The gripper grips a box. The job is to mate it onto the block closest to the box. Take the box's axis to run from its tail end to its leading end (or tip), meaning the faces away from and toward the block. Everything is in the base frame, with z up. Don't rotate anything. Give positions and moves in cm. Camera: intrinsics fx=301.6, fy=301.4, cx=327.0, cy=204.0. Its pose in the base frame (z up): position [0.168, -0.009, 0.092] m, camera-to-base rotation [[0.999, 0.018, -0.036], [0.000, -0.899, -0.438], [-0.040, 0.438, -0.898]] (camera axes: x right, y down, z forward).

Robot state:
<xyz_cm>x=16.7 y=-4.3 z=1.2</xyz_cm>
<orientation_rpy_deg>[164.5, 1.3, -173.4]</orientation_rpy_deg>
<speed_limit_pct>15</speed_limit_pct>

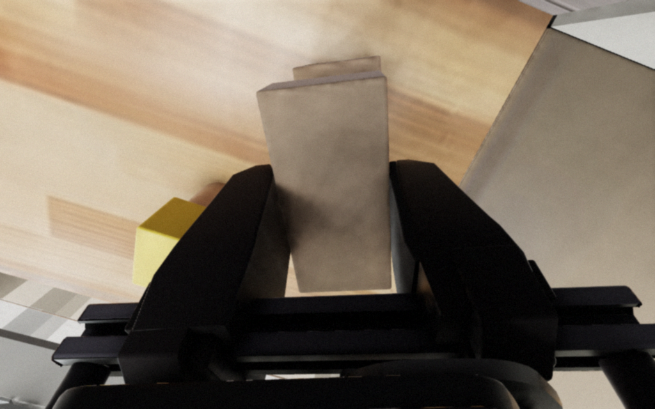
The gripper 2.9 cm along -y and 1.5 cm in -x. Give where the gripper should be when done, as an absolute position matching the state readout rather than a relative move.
x=15.2 y=-7.2 z=1.2

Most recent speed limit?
15%

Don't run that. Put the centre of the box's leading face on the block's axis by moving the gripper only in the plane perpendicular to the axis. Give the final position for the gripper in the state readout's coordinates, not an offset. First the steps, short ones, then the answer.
Now at x=16.7 y=-4.3 z=1.2
Move by x=0.1 y=1.8 z=0.0
x: 16.7 + 0.1 = 16.8
y: -4.3 + 1.8 = -2.5
z: 1.2 + 0.0 = 1.2
Final answer: x=16.8 y=-2.5 z=1.2
